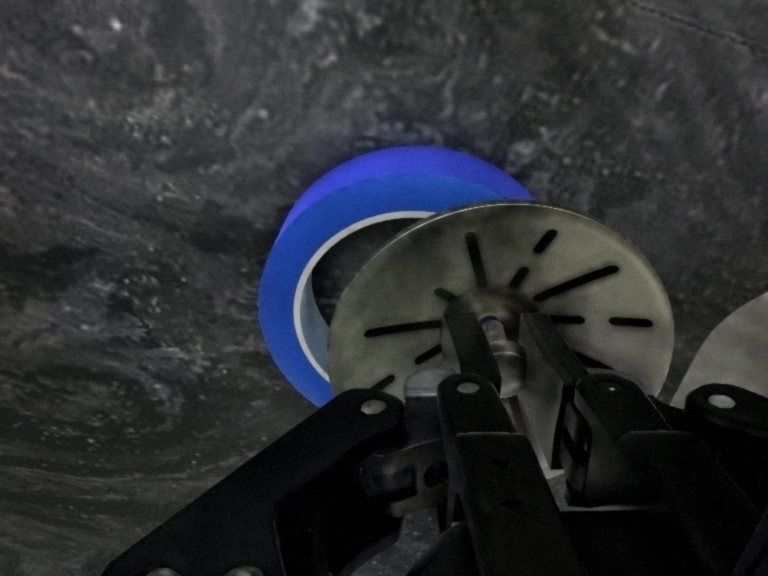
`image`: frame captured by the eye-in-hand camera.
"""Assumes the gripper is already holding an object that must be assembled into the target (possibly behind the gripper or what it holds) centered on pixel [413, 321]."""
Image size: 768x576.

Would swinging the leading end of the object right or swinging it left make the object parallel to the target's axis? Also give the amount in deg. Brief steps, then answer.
Leading end at [488, 324]
20 mm back along its center line: [499, 368]
If it were straight, that would be at [494, 370]
The difference has a component of 4.6 px right
At about 4.14 px/mm, that's 4.6 / 4.14 = 1.1 mm
Its tail end leans asin(1.1 / 20) = 3° that way, so its leading end points left
Answer: 3° right
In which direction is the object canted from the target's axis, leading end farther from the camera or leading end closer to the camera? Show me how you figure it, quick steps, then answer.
If it were straight, the object would be seen about 35° from end-on
It's seen about 33° from end-on
Its tail end leans 35 - 33 = 2° closer to the camera, so its leading end points farther from the camera
Answer: farther
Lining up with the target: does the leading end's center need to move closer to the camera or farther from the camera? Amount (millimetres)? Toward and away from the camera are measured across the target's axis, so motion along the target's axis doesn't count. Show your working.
Leading end at [488, 324], target at [413, 321]
Gap along the axis ≈ 34.2 mm
Pushed straight in, it lands at [480, 262]
Its miss has a component of 56.2 px closer to the camera
Scale that way ≈ 2.63 px/mm
Offset = 56.2 / 2.63 = 21.4 mm
Answer: 21.4 mm farther
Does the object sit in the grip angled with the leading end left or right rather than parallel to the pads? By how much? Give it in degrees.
2° right
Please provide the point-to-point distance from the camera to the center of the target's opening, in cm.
22.4 cm
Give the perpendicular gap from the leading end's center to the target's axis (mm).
30.7
